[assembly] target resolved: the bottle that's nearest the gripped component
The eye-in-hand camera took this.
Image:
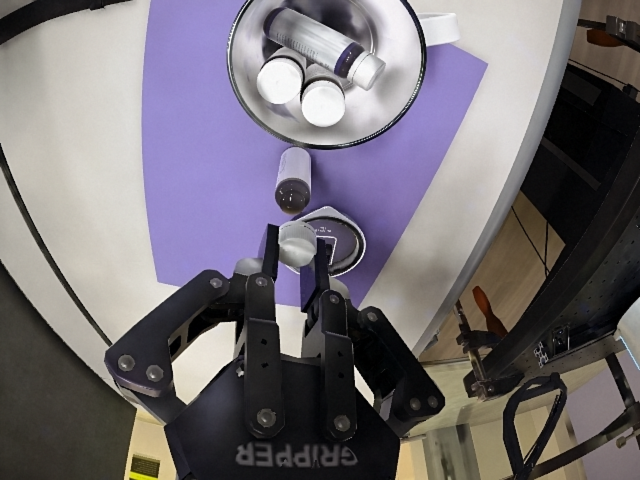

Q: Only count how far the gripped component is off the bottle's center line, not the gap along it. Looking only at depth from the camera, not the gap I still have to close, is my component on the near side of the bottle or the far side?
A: It's on the near side.
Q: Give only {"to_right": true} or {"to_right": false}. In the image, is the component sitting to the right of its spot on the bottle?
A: {"to_right": true}
